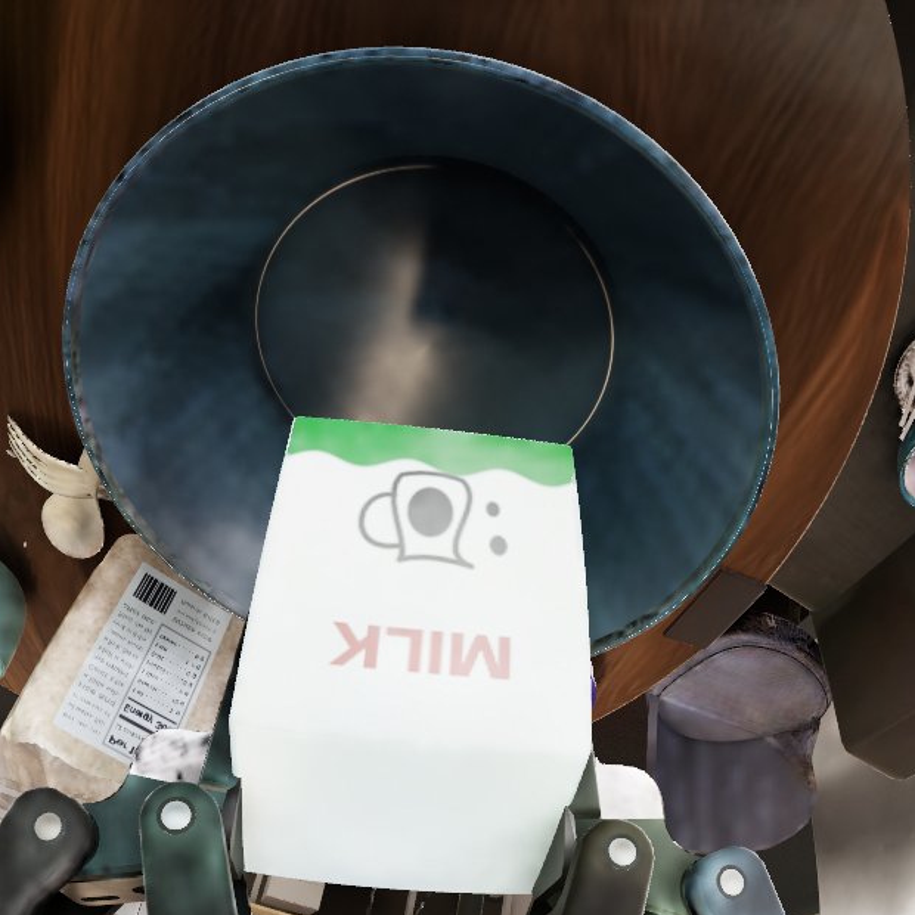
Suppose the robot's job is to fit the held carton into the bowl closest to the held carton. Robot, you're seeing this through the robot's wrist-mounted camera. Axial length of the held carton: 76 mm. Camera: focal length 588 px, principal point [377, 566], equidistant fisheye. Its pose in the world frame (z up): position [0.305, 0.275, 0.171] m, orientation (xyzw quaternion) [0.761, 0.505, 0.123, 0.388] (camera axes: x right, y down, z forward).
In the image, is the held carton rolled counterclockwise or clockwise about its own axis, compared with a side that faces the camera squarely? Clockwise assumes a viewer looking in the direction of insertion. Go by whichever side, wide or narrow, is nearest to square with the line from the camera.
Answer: Clockwise
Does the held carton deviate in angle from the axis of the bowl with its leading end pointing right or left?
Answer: Left
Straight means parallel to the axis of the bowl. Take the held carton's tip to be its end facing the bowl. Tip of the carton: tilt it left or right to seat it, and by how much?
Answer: Right by 8.3°
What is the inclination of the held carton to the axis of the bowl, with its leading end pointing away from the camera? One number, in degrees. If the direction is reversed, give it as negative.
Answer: -15.4
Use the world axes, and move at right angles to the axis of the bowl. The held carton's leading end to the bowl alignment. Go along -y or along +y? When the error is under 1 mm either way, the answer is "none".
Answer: -y
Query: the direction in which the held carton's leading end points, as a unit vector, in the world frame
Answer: [-0.30, 0.05, -0.95]
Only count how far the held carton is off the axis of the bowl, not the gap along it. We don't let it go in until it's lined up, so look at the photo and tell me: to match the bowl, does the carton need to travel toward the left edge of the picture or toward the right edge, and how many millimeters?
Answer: Toward the left edge, 8.9 mm
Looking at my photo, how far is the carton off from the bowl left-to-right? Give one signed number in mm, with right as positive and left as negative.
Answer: +8.9 mm
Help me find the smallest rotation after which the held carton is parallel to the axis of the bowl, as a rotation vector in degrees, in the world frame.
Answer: [-3, -17, 0]
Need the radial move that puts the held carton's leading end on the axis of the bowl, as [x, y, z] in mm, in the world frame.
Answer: [-4.8, -7.6, 0.0]
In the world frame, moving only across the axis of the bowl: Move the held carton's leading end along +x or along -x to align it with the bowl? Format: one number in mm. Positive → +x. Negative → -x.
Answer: -4.8
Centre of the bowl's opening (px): [392, 461]
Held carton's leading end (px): [422, 503]
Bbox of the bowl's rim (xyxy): [69, 61, 768, 674]
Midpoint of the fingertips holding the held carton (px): [410, 639]
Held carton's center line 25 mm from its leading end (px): [414, 613]
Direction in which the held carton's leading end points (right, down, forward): [0.10, -0.89, 0.44]
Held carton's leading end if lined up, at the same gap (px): [381, 495]
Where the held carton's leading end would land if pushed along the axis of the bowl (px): [430, 468]
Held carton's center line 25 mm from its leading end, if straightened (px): [401, 591]
